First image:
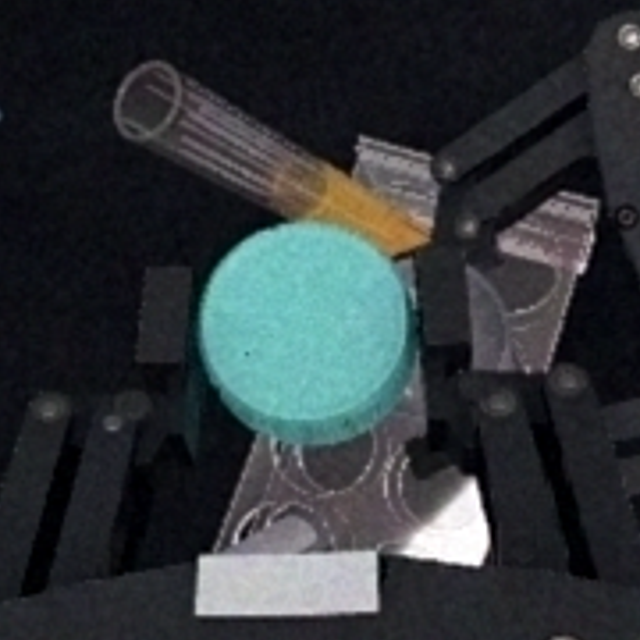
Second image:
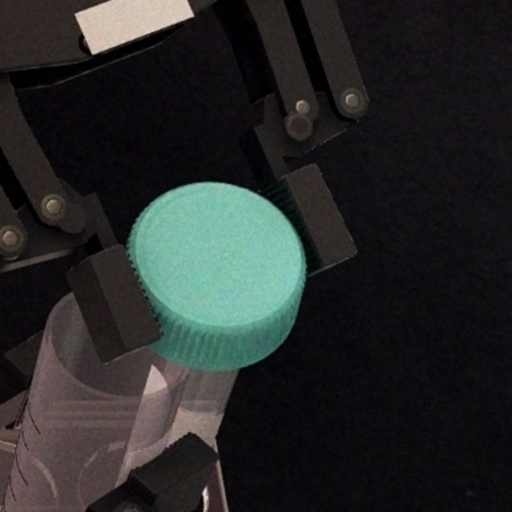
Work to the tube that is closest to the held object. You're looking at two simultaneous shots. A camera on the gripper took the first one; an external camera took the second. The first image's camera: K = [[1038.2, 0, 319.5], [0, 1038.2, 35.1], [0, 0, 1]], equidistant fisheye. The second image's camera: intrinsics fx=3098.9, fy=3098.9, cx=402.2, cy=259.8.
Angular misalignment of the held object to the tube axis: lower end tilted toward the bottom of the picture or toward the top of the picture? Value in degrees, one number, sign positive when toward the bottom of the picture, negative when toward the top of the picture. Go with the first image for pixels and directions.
6

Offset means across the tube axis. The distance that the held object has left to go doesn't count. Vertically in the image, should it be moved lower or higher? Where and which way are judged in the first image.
Higher

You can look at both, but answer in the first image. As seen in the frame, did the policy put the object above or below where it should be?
Below

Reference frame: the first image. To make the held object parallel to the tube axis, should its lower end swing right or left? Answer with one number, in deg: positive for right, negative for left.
6
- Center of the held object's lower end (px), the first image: x=312, y=342
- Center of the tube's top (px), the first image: x=425, y=338
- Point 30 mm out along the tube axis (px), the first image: x=405, y=308
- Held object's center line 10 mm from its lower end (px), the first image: x=306, y=326
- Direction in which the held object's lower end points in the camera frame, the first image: [0.08, 0.52, 0.85]
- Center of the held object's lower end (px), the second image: x=207, y=292
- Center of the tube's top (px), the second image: x=120, y=340
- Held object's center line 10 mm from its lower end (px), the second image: x=215, y=264
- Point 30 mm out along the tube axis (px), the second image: x=148, y=237
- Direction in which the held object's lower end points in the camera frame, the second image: [-0.20, 0.52, 0.83]
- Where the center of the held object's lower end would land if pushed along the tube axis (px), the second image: x=201, y=312
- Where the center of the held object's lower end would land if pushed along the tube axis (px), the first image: x=319, y=347

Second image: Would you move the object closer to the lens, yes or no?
Yes
